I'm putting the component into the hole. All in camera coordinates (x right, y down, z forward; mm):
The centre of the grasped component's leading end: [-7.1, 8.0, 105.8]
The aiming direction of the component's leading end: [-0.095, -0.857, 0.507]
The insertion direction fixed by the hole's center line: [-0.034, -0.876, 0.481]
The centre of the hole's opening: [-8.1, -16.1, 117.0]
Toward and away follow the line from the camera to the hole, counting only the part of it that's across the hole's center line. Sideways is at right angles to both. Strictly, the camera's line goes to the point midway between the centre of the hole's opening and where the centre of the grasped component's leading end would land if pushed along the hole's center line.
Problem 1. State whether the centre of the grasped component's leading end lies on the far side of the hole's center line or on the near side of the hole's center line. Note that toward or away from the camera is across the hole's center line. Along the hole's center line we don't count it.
Far side
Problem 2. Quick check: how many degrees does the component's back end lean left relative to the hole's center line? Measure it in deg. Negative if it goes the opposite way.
-3
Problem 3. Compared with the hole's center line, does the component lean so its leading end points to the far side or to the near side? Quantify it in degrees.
Far side, 2°
